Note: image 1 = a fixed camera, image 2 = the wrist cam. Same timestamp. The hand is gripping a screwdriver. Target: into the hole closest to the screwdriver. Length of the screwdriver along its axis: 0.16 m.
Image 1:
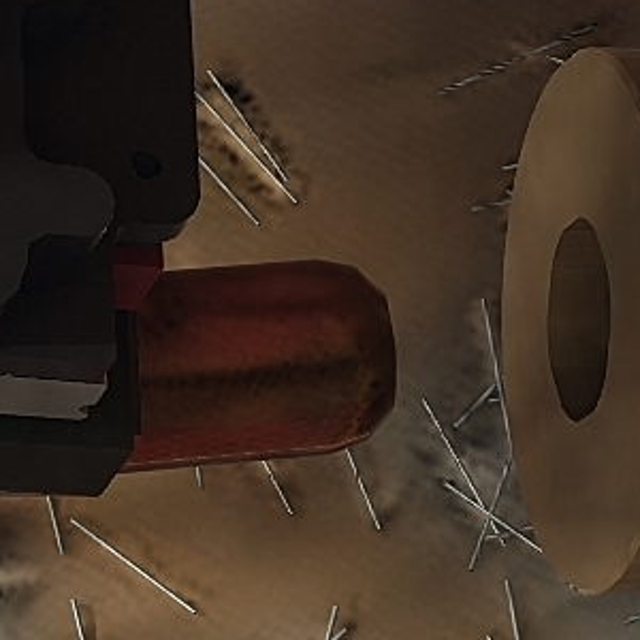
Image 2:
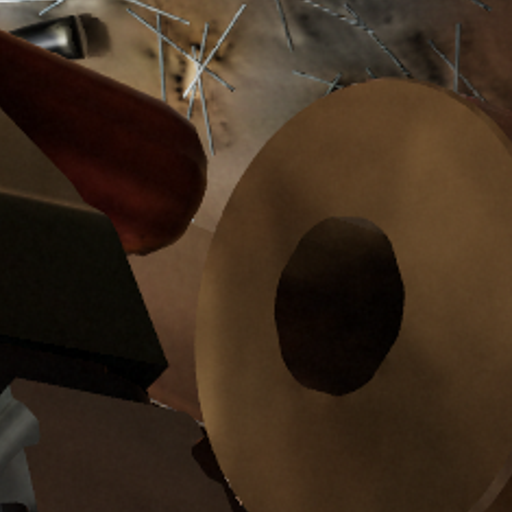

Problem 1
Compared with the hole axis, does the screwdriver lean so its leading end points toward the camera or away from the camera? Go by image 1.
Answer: toward
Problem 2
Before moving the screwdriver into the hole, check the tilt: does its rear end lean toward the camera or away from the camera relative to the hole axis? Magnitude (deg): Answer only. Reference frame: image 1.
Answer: away, 8.7°
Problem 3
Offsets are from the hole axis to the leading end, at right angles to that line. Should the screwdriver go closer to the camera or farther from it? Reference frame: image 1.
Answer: Closer
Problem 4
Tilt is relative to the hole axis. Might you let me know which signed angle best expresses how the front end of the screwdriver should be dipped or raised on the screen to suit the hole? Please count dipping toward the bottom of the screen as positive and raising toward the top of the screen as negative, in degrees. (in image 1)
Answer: +4.9°
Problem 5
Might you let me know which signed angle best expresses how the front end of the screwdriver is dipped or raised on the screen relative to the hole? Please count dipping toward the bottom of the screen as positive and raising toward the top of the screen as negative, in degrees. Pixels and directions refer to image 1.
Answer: -4.9°
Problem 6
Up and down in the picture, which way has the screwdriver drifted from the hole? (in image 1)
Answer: Down
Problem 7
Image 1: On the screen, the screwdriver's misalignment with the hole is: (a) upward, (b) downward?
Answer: (b) downward
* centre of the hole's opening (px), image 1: (578, 319)
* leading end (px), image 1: (397, 350)
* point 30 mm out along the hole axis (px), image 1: (299, 318)
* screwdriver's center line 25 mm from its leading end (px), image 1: (160, 370)
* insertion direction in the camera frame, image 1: [0.95, 0.02, 0.31]
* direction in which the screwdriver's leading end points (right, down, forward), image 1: [0.98, -0.08, 0.16]
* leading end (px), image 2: (188, 201)
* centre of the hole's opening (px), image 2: (334, 302)
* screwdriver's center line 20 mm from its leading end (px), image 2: (40, 135)
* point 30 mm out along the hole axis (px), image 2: (106, 226)
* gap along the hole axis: 17.5 mm
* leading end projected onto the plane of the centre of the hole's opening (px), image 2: (312, 243)
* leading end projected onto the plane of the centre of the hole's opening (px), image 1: (554, 350)
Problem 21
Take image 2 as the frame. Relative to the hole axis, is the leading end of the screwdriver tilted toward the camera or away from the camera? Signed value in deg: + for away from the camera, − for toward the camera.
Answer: -8.2
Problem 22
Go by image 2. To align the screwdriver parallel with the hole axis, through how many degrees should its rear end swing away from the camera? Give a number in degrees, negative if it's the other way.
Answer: -8.2
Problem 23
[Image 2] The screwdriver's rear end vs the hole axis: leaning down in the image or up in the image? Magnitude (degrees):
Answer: up, 5.7°
